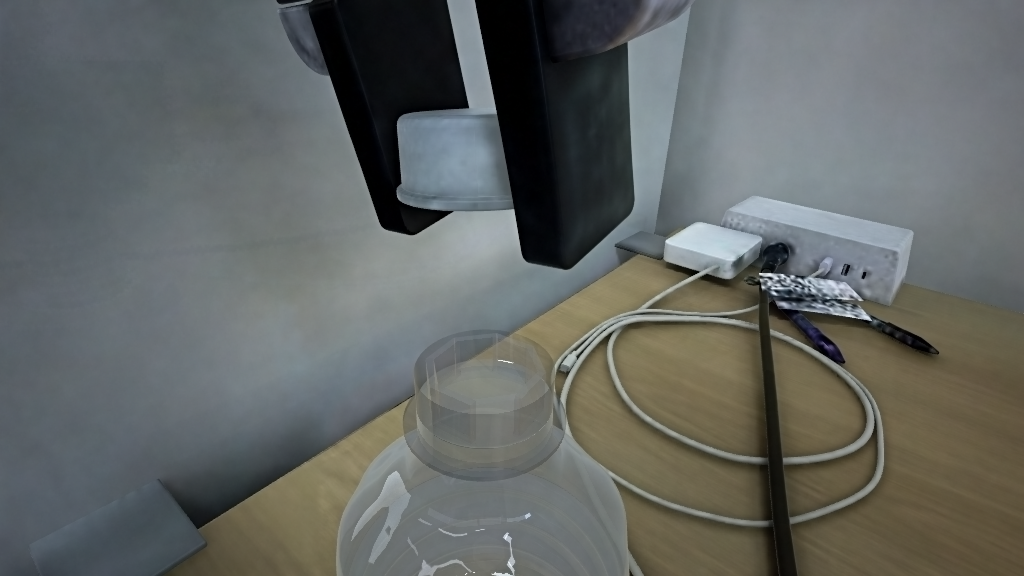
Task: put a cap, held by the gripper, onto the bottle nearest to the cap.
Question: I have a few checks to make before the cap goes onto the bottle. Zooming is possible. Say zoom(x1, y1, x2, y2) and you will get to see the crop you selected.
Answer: zoom(200, 56, 720, 576)
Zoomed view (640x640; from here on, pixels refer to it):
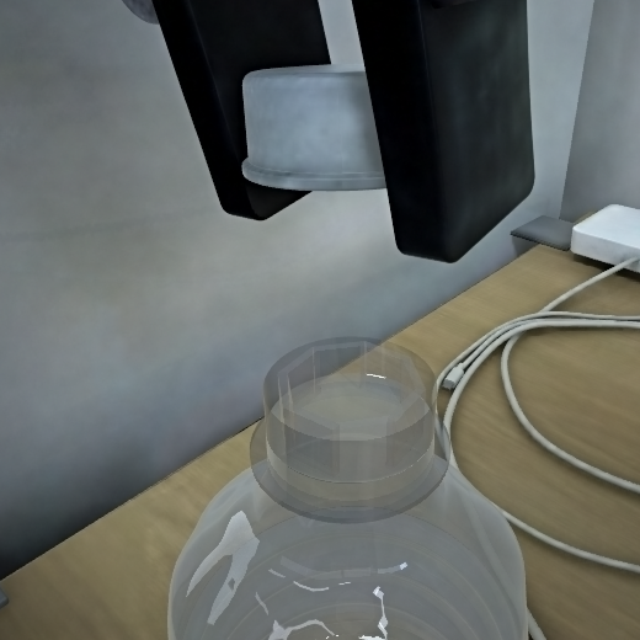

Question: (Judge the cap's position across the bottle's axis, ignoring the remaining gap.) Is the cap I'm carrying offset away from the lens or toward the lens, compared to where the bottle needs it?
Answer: It's offset away from the lens.

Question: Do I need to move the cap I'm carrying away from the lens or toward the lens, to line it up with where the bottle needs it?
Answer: I need to move it toward the lens.

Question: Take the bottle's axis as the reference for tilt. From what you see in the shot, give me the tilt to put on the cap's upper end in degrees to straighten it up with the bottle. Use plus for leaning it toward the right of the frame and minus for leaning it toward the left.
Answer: 3°

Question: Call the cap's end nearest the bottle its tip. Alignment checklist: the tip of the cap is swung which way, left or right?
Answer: right

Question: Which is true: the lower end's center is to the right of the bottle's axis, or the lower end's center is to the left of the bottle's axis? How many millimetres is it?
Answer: right, 0.8 mm

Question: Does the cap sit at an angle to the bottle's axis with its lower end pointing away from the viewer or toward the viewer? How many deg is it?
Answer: toward, 6°
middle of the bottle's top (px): (350, 380)
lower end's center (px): (356, 166)
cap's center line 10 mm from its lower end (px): (351, 85)
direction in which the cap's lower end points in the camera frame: [0.04, 0.93, 0.36]
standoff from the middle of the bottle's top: 30.7 mm
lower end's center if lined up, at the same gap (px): (350, 177)
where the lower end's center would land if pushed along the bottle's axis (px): (355, 363)
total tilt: 7°
